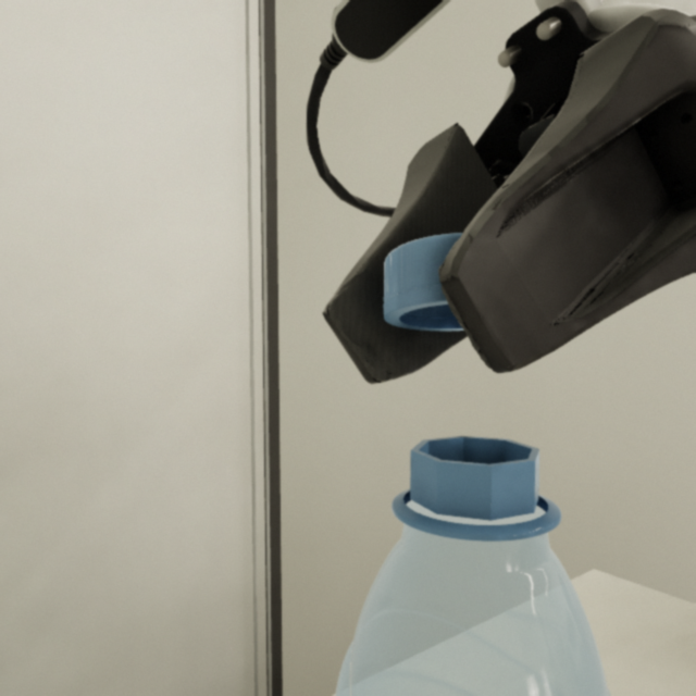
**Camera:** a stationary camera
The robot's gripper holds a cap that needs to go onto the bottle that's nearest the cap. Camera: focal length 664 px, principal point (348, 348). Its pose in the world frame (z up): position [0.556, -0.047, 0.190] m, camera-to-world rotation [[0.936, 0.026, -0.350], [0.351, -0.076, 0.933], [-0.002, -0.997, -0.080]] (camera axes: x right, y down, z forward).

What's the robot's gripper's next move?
Swing the cap's top 3° right and 14° closer to the camera, pivoting on its lower end. Shift the cap 3.3 mm right and 7.1 mm closer to the camera. Then push it straight on.

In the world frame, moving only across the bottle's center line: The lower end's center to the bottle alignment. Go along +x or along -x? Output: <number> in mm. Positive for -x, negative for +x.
-4.5

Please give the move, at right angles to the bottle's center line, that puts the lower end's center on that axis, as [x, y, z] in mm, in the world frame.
[4.5, -6.4, 0.0]

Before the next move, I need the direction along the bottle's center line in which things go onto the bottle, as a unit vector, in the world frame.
[0.00, 0.00, -1.00]
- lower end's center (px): (460, 317)
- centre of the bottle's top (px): (475, 449)
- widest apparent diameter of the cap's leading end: 155 px
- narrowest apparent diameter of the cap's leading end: 31 px
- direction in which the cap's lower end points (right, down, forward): [0.01, 0.99, -0.16]
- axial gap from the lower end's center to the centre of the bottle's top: 25.8 mm
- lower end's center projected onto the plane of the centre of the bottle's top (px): (458, 441)
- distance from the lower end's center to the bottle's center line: 7.8 mm
